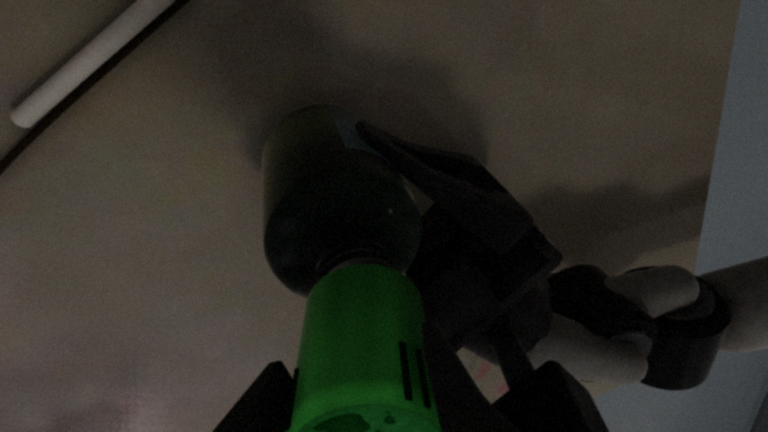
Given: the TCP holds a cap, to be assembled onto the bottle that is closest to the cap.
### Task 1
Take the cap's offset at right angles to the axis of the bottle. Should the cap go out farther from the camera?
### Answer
No

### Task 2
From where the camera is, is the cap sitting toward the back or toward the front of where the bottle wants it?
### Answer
back

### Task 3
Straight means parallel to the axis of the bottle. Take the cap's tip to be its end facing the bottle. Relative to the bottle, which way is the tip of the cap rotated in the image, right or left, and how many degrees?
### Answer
Right, 9.9 degrees

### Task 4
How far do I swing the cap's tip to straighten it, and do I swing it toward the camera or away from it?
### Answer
5.6°, toward the camera

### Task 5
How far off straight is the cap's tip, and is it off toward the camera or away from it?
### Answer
5.6°, away from the camera

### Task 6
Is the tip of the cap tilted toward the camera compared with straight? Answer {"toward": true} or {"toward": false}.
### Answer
{"toward": false}
